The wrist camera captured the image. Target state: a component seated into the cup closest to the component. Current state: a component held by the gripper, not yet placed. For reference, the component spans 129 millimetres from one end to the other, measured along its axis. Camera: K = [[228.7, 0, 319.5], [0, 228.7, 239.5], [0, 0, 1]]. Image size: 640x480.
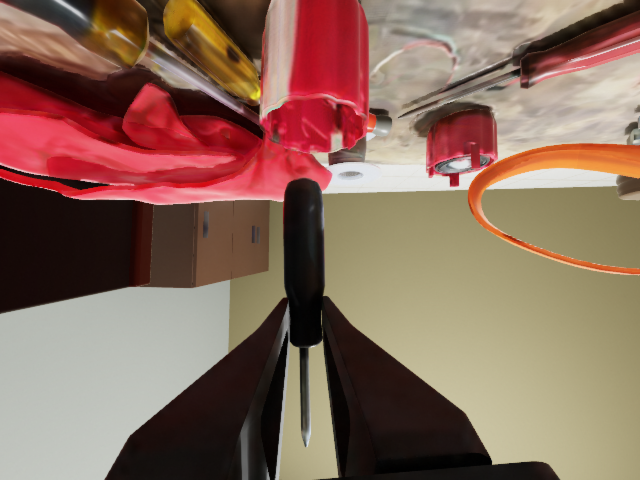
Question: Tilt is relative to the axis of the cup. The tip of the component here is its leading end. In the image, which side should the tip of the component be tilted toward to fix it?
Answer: Right
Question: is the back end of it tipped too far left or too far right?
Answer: right
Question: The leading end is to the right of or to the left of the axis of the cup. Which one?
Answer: Left
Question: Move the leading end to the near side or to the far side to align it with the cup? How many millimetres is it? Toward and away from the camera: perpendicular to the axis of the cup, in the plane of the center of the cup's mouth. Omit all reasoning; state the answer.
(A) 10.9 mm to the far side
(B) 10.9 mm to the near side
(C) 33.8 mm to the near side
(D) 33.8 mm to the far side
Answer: B
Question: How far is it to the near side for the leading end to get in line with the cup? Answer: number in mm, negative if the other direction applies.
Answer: 10.9
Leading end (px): [303, 180]
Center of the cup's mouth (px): [314, 131]
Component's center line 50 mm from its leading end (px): [305, 278]
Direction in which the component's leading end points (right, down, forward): [-0.03, -1.00, 0.07]
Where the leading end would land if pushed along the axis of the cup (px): [303, 141]
